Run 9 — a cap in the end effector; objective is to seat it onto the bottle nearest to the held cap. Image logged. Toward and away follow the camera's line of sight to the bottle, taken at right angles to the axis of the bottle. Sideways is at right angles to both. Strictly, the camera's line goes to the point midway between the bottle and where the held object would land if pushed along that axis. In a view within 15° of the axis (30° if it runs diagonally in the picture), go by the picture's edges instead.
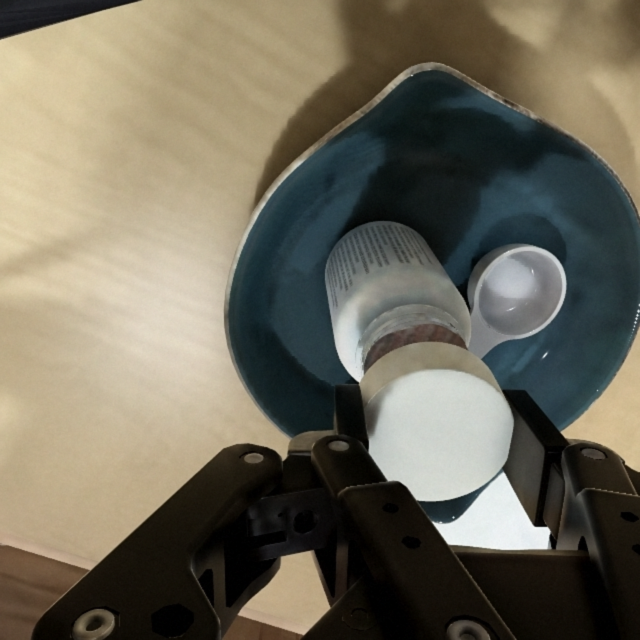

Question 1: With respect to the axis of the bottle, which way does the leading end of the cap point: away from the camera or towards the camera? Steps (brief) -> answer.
Leading end at (426, 407)
10 mm back along its center line: (431, 425)
If it were straight, that would be at (433, 428)
The difference has a component of 3.0 px towards the camera
At about 2.72 px/mm, that's 3.0 / 2.72 = 1.1 mm
Its rear end leans asin(1.1 / 10) = 6° that way, so its leading end points away from the camera
=> Away
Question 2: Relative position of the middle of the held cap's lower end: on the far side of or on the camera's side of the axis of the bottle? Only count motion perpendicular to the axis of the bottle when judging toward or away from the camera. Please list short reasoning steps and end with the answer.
Leading end at (426, 407), bottle at (419, 372)
Gap along the axis ≈ 17.1 mm
Pushed straight on, it lands at (414, 376)
Its miss has a component of 1.5 px away from the camera
Scale that way ≈ 2.5 px/mm
Offset = 1.5 / 2.5 = 0.6 mm
=> Far side
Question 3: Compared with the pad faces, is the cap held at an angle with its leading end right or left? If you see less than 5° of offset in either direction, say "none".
none
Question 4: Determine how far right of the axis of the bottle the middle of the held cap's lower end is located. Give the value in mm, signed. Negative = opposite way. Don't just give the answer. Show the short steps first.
Leading end at (426, 407), bottle at (419, 372)
Gap along the axis ≈ 17.1 mm
Pushed straight on, it lands at (414, 376)
Its miss has a component of 5.5 px left
Scale that way ≈ 3.06 px/mm
Offset = 5.5 / 3.06 = 1.8 mm
=> -1.8
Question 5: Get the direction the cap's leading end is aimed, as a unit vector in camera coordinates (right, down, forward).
[0.02, -0.38, 0.92]
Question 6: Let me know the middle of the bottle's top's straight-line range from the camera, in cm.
18.9 cm
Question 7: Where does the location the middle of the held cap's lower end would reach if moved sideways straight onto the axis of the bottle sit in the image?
(431, 403)
